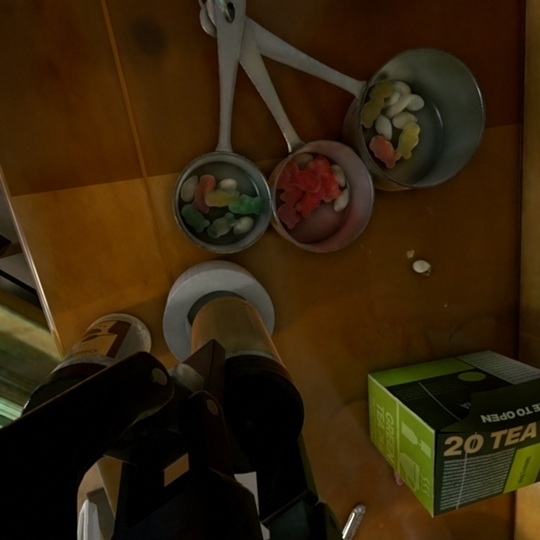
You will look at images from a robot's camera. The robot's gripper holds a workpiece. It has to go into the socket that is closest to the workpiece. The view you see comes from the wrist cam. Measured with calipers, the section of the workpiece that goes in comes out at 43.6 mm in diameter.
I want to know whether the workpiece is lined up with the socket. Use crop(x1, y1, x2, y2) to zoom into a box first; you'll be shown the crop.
crop(110, 250, 320, 460)
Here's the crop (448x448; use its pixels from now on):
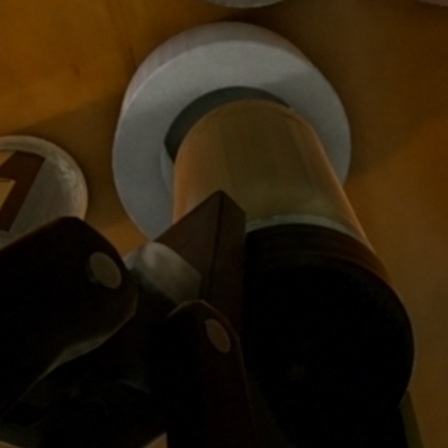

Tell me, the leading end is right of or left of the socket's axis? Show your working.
Leading end at (250, 167), socket at (236, 157)
Gap along the axis ≈ 4.8 mm
Pushed straight in, it lands at (248, 161)
Its miss has a component of 10.1 px right
Scale that way ≈ 3.35 px/mm
Offset = 10.1 / 3.35 = 3.0 mm
=> right

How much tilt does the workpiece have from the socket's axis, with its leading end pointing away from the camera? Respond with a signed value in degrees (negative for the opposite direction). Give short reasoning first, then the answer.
Leading end at (250, 167)
50 mm back along its center line: (269, 255)
If it were straight, that would be at (274, 245)
The difference has a component of 7.8 px farther from the camera
At about 3.97 px/mm, that's 7.8 / 3.97 = 2.0 mm
Its rear end leans asin(2.0 / 50) = 2° that way, so its leading end points closer to the camera
=> -2

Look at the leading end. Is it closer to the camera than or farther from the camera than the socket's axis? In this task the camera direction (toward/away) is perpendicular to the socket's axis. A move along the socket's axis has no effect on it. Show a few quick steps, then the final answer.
Leading end at (250, 167), socket at (236, 157)
Gap along the axis ≈ 4.8 mm
Pushed straight in, it lands at (248, 161)
Its miss has a component of 7.8 px farther from the camera
Scale that way ≈ 3.1 px/mm
Offset = 7.8 / 3.1 = 2.5 mm
=> farther

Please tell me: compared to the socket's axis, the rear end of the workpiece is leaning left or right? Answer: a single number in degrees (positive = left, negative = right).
2

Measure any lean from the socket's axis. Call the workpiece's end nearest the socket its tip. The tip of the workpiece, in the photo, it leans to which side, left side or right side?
right
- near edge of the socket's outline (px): (217, 89)
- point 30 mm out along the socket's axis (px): (247, 196)
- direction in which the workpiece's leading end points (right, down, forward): [-0.21, -0.23, 0.95]
